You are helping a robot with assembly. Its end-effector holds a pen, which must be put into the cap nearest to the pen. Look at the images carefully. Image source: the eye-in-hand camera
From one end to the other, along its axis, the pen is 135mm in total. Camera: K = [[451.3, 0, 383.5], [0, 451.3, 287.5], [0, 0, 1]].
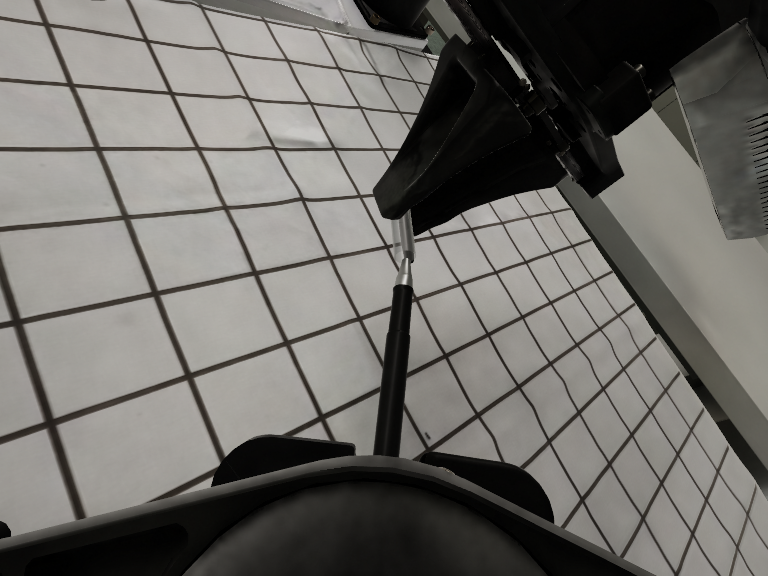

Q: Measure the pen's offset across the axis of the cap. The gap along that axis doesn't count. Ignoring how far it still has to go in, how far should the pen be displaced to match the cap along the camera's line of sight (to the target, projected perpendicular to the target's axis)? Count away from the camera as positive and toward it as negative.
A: +3.5 mm
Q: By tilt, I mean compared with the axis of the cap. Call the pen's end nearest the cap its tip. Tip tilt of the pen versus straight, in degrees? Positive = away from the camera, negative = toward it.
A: +3°
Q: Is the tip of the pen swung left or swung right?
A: It's swung right.
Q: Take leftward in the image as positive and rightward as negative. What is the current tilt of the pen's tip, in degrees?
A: -10°
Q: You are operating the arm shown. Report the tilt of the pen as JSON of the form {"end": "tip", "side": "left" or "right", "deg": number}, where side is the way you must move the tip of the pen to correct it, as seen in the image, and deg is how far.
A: {"end": "tip", "side": "left", "deg": 10}
